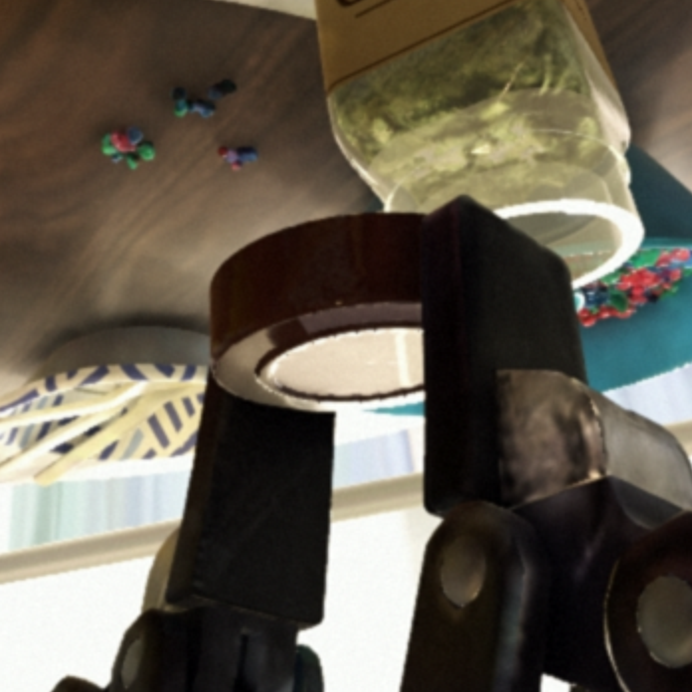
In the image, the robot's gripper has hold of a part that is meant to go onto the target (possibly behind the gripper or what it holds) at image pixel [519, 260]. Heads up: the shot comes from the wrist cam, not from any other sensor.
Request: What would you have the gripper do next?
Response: Shift the part 24.2 mm right and 6.2 mm to the far side. Then guide it straight on.

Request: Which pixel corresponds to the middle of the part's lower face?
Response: (362, 285)

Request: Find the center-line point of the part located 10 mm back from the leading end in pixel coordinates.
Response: (368, 349)

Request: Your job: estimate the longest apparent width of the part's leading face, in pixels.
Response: 303 px

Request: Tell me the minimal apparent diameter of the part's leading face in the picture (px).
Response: 128 px

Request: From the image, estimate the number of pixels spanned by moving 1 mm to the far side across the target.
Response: 2.6

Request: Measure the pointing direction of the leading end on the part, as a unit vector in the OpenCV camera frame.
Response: [-0.09, -0.82, 0.56]

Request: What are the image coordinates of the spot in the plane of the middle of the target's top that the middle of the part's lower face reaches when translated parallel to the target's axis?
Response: (360, 272)

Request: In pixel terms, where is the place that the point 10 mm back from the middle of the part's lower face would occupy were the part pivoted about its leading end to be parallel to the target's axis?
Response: (370, 349)
